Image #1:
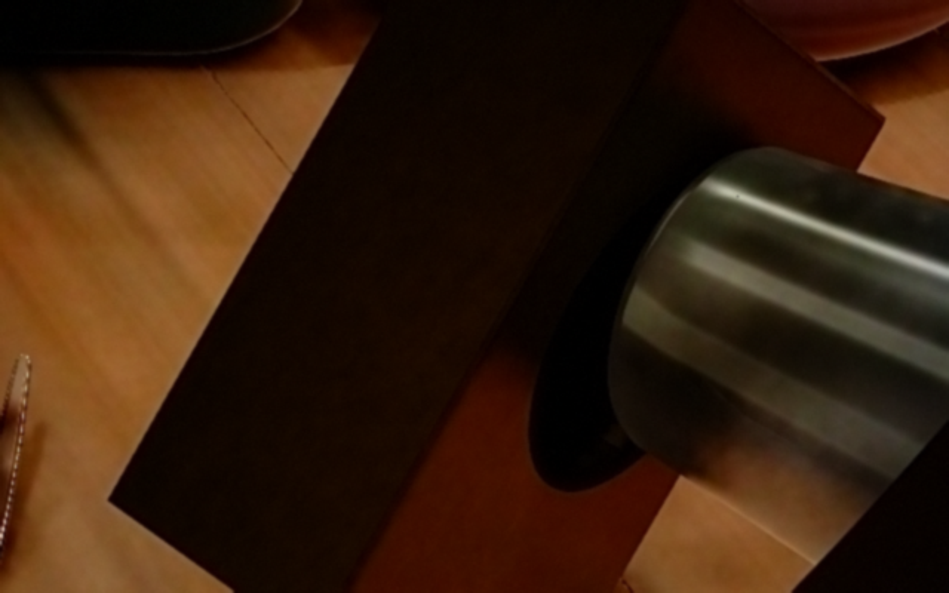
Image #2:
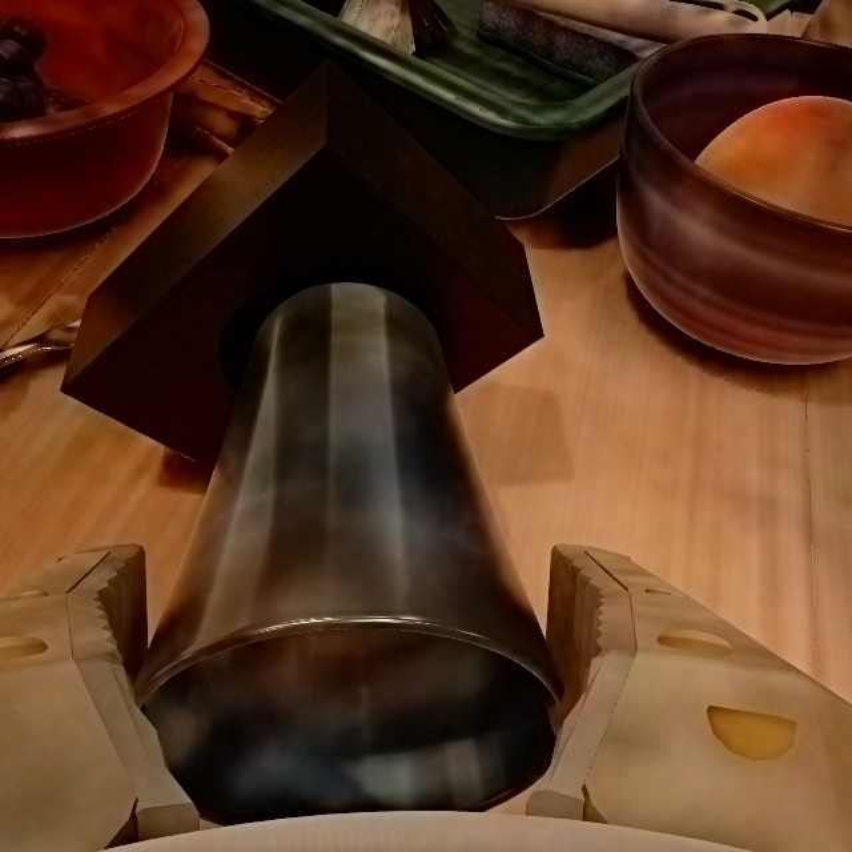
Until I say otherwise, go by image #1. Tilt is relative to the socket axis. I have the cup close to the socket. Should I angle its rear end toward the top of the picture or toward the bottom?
Bottom

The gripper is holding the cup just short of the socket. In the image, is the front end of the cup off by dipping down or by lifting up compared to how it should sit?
down

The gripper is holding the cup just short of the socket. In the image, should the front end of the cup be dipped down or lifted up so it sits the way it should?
up

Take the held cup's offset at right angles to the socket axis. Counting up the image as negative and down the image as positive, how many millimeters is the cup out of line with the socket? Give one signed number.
-8.8 mm

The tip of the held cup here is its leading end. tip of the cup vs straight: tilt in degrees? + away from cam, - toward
+5°

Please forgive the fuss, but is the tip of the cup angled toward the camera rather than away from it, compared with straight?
No

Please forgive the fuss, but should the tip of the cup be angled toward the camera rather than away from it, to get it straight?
Yes

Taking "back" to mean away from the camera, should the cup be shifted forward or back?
forward

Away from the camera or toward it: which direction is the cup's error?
Away from the camera.

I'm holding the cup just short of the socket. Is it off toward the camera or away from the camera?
It's off away from the camera.
